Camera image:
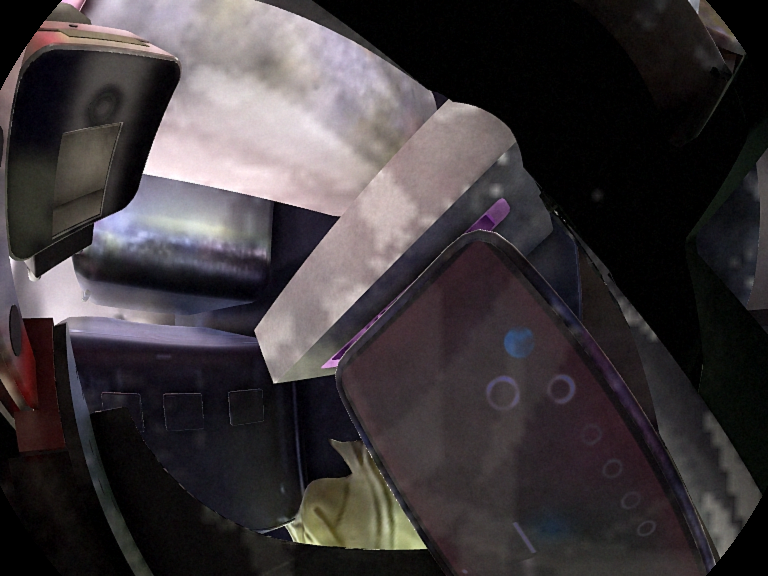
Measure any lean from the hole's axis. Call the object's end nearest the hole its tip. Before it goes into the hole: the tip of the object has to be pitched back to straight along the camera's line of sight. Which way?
Toward the lens

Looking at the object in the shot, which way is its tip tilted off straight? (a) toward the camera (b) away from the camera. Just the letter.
b

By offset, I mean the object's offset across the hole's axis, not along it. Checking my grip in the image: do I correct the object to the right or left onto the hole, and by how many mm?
Right, 3.4 mm

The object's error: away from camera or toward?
Toward the camera.
